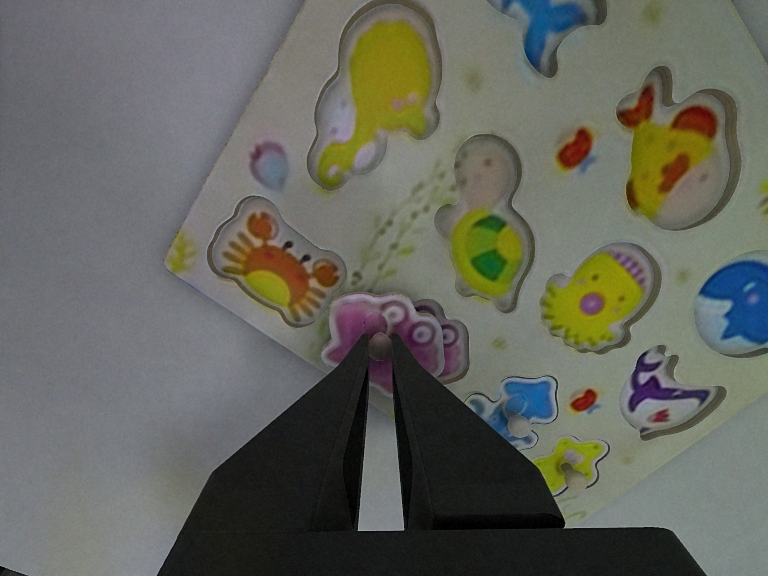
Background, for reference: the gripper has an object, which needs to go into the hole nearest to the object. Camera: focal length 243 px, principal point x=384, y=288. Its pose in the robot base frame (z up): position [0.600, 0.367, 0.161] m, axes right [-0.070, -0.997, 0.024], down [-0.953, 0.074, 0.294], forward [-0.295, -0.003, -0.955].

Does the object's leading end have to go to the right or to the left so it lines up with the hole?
right
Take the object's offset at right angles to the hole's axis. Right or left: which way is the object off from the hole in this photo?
It's off to the left.
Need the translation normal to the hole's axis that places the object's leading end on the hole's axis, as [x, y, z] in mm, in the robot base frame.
[-6.4, -15.2, 0.0]
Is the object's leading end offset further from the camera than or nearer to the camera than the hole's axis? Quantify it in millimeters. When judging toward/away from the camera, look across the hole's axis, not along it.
nearer, 7.8 mm
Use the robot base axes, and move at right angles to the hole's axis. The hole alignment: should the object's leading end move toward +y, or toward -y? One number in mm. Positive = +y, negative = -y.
-15.2
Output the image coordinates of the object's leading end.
x=384, y=341
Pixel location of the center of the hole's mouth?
x=413, y=347
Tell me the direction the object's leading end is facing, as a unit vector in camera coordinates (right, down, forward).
[-0.03, -0.29, 0.96]
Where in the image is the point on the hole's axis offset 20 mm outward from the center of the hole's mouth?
x=420, y=370
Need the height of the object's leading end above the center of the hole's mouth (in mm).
3.4 mm
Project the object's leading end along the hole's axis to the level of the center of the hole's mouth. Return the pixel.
x=384, y=338
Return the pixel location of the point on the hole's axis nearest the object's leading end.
x=414, y=350
